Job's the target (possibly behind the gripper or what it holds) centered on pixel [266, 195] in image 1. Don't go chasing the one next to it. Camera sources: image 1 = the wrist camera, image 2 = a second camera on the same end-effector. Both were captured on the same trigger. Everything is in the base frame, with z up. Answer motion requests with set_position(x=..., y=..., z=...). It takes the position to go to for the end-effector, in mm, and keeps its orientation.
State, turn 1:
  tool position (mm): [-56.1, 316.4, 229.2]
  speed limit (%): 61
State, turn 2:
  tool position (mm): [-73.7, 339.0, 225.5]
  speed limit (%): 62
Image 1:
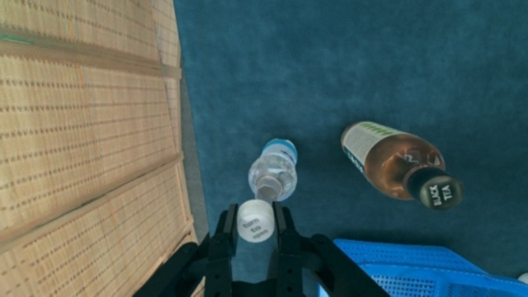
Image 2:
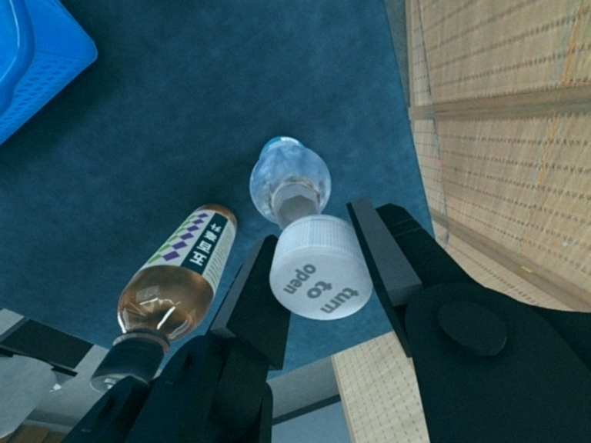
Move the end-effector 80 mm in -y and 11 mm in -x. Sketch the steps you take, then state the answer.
Now at [-73.7, 339.0, 225.5]
Move by [-11.0, -80.0, 0.0]
x: -73.7 - 11.0 = -84.7
y: 339.0 - 80.0 = 259.0
z: 225.5 + 0.0 = 225.5
Final answer: set_position(x=-84.7, y=259.0, z=225.5)

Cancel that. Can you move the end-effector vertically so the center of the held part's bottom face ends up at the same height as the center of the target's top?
set_position(x=-73.7, y=339.0, z=191.4)

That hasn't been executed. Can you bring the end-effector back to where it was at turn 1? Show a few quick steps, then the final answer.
Now at [-73.7, 339.0, 225.5]
Move by [17.6, -22.6, 3.7]
x: -73.7 + 17.6 = -56.1
y: 339.0 - 22.6 = 316.4
z: 225.5 + 3.7 = 229.2
Final answer: set_position(x=-56.1, y=316.4, z=229.2)
